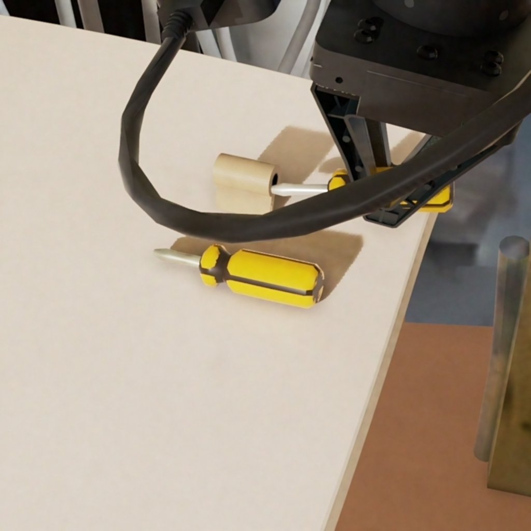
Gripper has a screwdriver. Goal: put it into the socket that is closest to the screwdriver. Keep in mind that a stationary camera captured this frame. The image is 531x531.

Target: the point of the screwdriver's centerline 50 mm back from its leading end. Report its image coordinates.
(391, 189)
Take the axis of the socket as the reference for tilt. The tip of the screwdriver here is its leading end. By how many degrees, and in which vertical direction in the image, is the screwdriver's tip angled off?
12° down
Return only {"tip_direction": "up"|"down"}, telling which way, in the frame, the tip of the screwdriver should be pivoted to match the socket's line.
{"tip_direction": "up"}
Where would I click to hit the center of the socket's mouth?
(274, 181)
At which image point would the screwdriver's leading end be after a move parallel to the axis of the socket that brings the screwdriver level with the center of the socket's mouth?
(269, 188)
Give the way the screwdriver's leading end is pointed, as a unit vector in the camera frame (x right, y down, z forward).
[-0.94, -0.03, 0.35]
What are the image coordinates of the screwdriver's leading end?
(272, 189)
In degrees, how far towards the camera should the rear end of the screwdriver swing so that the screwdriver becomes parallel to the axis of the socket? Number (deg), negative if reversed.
-1
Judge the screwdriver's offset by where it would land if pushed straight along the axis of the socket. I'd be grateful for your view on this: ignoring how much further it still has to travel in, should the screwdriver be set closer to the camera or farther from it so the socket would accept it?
farther
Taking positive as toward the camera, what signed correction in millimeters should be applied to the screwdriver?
-4.1 mm
